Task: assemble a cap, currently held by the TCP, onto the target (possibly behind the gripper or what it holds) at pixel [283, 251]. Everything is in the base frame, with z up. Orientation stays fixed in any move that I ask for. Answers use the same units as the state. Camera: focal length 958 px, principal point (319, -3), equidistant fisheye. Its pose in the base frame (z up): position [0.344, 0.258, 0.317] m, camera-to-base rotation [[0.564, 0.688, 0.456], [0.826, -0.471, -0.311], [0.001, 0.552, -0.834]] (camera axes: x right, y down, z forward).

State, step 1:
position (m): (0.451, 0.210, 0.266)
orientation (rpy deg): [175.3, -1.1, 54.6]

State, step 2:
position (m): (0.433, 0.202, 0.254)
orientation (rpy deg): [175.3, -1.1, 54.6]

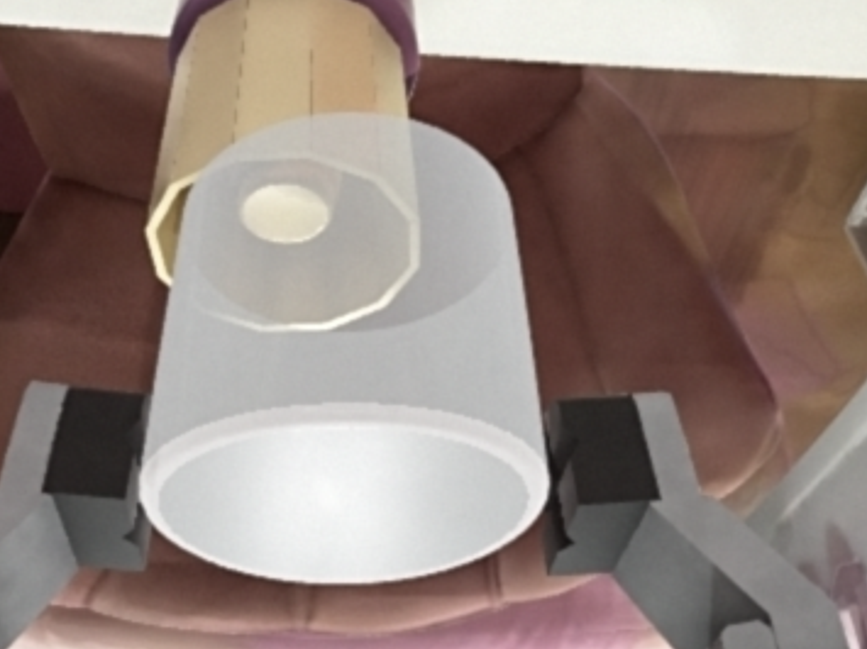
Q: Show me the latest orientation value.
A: [175.3, -1.1, 54.6]

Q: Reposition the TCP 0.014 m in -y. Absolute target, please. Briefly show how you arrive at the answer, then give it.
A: Now at (0.433, 0.202, 0.254)
Move by (0.000, -0.014, 0.000)
x: 0.433 + 0.000 = 0.433
y: 0.202 - 0.014 = 0.188
z: 0.254 + 0.000 = 0.254
Final answer: (0.433, 0.188, 0.254)

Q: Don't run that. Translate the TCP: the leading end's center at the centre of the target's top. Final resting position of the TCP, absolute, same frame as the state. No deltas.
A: (0.434, 0.190, 0.251)
